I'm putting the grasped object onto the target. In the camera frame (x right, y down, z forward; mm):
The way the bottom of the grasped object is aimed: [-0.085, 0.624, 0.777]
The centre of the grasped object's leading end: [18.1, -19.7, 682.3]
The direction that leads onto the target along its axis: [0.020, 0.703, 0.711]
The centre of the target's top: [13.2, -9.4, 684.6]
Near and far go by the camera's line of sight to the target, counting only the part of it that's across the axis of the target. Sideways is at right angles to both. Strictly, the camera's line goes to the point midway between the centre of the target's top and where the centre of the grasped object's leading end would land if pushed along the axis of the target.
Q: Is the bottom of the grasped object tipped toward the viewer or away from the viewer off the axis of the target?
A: Away
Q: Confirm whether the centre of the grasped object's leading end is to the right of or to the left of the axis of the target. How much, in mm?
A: 5.1 mm right
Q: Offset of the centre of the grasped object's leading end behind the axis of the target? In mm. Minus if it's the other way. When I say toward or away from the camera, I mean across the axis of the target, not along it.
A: 5.8
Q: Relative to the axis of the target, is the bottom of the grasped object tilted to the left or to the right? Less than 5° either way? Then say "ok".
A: Left
